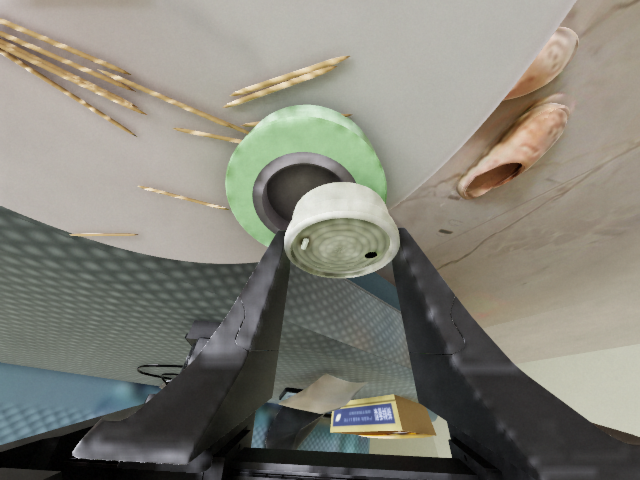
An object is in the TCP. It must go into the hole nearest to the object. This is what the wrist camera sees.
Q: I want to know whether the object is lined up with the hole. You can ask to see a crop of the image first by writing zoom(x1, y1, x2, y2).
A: zoom(170, 70, 480, 380)
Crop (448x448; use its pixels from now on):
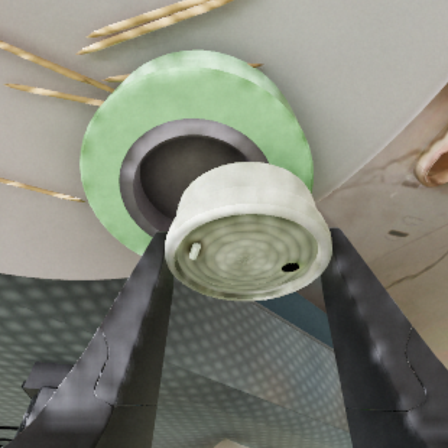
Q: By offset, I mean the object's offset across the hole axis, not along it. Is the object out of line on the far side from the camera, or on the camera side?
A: On the camera side, 4 mm.
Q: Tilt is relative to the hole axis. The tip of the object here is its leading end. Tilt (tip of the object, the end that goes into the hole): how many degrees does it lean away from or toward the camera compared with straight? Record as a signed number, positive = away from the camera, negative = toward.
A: -8°
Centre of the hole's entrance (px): (197, 197)
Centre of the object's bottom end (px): (244, 217)
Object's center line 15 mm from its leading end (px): (246, 251)
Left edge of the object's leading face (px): (178, 215)
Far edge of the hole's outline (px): (199, 243)
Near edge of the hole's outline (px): (195, 134)
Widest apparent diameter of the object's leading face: 136 px
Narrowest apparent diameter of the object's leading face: 94 px
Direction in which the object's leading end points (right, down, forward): [0.03, -0.79, 0.61]
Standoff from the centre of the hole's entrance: 18 mm
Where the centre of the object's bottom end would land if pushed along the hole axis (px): (242, 189)
